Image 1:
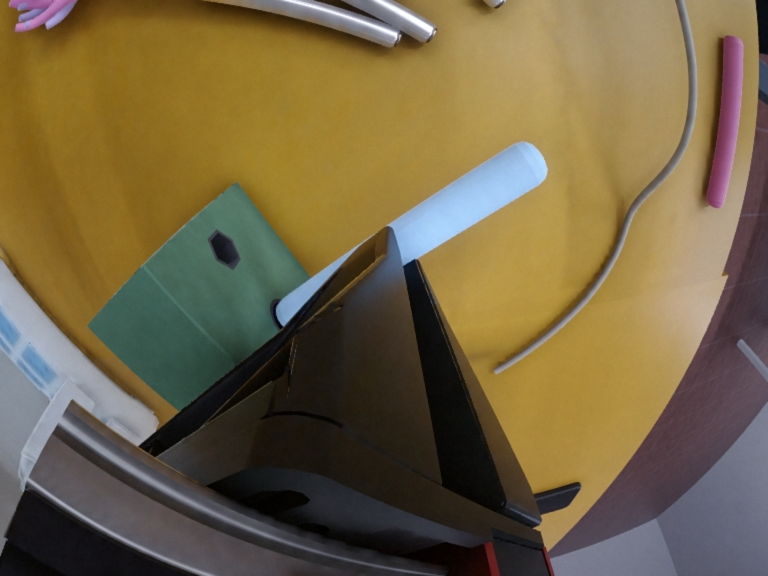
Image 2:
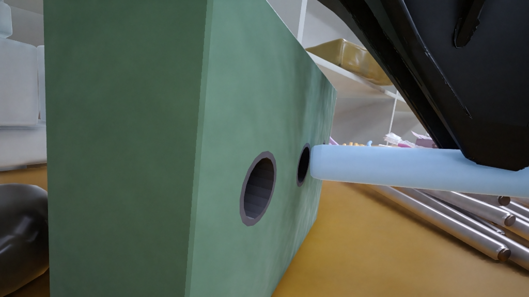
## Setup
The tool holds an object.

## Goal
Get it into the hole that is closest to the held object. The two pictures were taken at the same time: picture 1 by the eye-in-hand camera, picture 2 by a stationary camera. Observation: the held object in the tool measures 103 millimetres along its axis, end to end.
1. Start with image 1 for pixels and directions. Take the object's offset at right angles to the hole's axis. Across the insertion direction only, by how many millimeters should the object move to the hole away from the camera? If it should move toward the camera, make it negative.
+2 mm
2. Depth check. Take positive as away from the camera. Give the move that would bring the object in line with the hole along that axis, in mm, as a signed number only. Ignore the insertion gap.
+2
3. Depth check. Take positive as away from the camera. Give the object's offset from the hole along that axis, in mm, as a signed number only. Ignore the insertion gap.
-2
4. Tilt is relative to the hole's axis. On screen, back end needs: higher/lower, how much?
Lower, 4°
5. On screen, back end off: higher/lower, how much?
Higher, 4°
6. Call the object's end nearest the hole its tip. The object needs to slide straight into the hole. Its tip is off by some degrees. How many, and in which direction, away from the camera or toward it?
9 degrees, away from the camera.
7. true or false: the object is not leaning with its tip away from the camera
false
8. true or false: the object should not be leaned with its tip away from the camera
true
